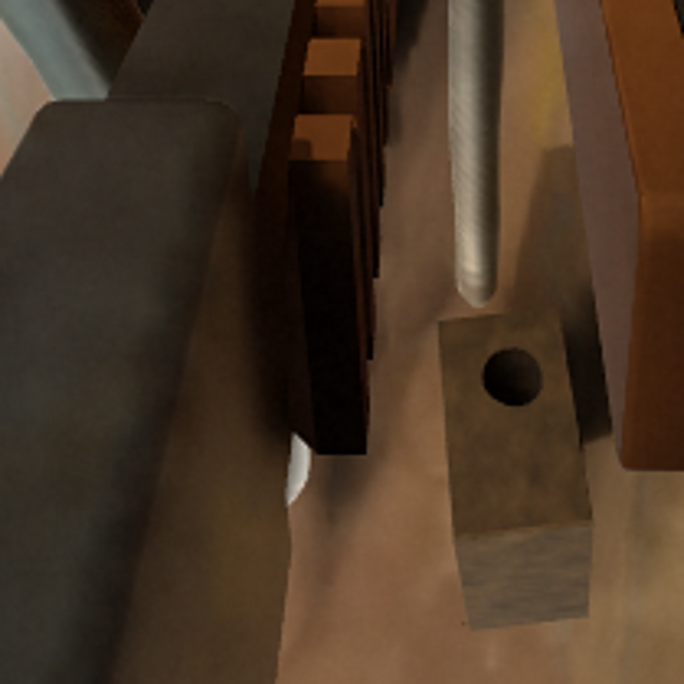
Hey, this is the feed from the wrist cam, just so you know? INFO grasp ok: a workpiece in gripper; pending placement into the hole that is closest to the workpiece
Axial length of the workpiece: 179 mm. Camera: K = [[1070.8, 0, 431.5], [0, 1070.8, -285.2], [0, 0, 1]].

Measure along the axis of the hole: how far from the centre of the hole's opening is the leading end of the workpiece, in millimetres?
7.0 mm
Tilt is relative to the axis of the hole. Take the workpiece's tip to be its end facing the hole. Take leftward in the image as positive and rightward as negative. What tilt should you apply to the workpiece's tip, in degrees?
-3°
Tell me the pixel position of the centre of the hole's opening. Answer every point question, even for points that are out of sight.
(512,377)
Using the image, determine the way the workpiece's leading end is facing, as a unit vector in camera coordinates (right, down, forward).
[0.02, 0.76, 0.65]
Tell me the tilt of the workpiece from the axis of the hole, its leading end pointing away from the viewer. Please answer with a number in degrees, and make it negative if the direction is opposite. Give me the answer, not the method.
3
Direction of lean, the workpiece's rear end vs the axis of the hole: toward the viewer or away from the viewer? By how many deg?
Toward, 3°
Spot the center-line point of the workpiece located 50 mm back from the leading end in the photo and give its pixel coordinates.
(482,71)
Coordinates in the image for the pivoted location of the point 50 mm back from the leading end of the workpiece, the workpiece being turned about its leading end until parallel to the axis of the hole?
(452,48)
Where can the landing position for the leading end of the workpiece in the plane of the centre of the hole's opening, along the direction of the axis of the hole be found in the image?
(480,326)
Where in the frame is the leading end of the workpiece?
(477,300)
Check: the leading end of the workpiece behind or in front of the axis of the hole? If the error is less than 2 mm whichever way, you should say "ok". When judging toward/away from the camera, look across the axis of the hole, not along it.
Behind
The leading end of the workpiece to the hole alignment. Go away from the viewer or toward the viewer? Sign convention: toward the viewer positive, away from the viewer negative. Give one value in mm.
5.9
